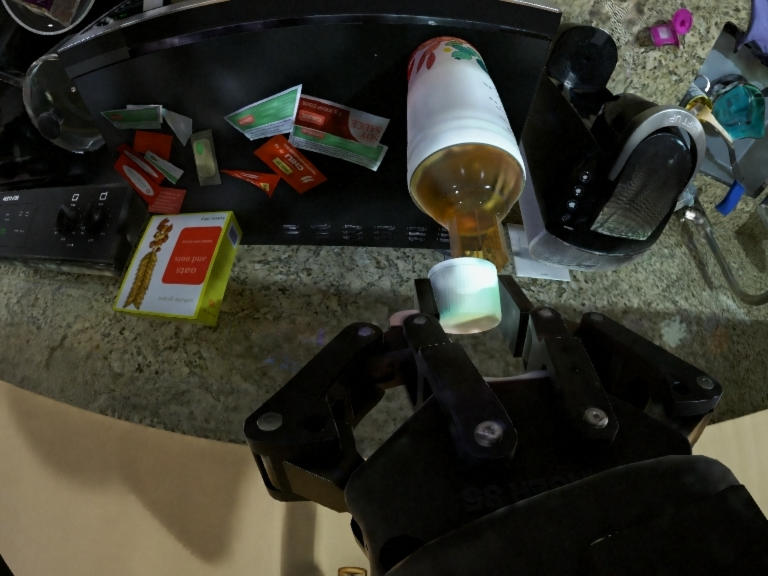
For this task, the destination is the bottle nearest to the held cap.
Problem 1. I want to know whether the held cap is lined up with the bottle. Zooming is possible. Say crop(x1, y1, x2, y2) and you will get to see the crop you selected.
crop(380, 210, 530, 360)
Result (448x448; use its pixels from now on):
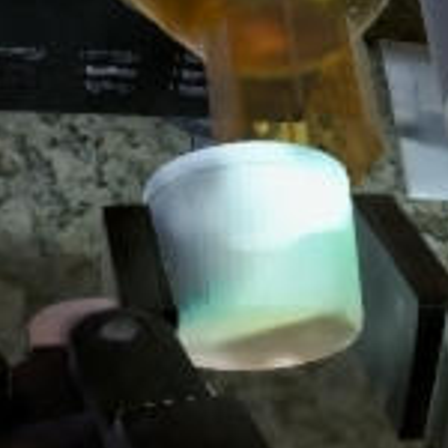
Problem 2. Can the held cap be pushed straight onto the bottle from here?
Not yet. Swing the held cap's rear end 6 deg towards the camera, pivoting on its leading end. Move the held cap 9.0 mm right. Then guide it straight on.
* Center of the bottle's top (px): (299,157)
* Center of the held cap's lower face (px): (245,188)
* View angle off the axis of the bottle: 56 deg
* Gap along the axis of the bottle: 4.7 mm
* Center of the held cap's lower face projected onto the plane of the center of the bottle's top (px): (242,163)
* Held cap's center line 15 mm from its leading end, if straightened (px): (253,275)
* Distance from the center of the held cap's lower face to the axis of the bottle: 9.0 mm
